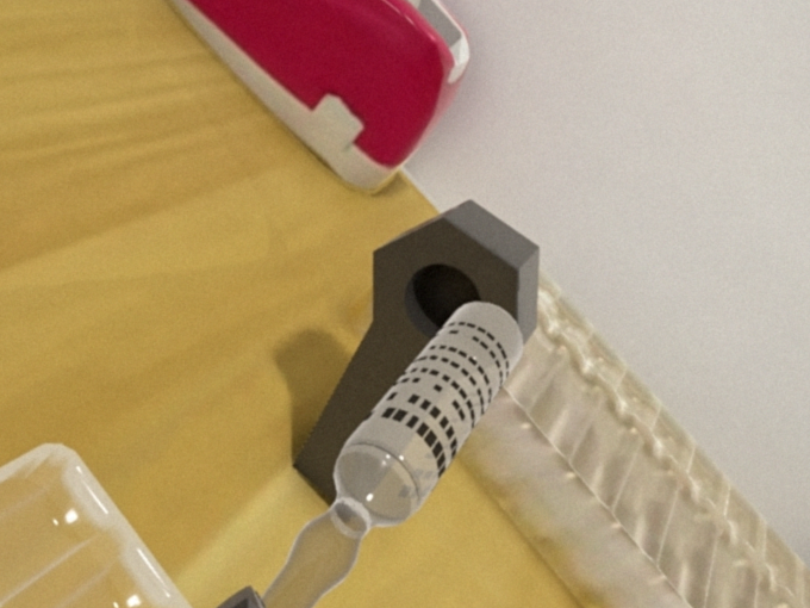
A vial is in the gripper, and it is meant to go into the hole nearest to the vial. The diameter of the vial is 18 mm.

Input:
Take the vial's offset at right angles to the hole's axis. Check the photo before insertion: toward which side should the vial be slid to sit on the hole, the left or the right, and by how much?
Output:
The left, 14 mm
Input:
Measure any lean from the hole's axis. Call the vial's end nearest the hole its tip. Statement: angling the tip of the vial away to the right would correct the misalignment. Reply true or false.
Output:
false
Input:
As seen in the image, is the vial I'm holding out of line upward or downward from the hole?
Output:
downward
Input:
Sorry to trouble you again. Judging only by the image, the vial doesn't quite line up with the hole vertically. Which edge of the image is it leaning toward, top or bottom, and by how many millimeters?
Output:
Bottom, 3 mm
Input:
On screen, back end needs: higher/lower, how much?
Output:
Higher, 13°
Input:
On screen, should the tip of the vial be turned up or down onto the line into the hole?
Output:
down
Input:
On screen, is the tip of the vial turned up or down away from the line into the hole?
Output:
up
